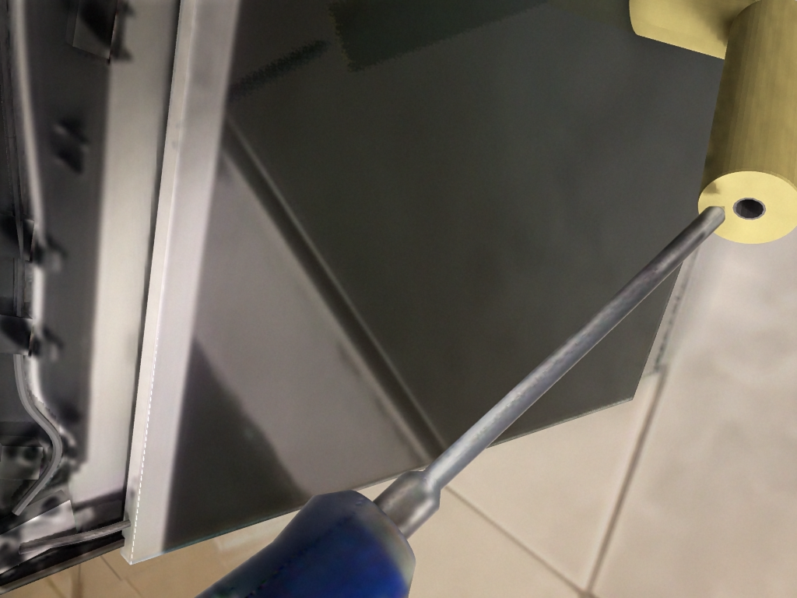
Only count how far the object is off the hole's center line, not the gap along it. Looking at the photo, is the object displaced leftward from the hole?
Yes
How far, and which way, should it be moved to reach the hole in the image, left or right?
4.2 mm right
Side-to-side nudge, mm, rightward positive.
4.2 mm
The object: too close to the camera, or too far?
Too close
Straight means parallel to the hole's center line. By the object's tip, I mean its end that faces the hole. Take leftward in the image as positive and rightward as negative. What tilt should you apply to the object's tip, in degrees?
25°
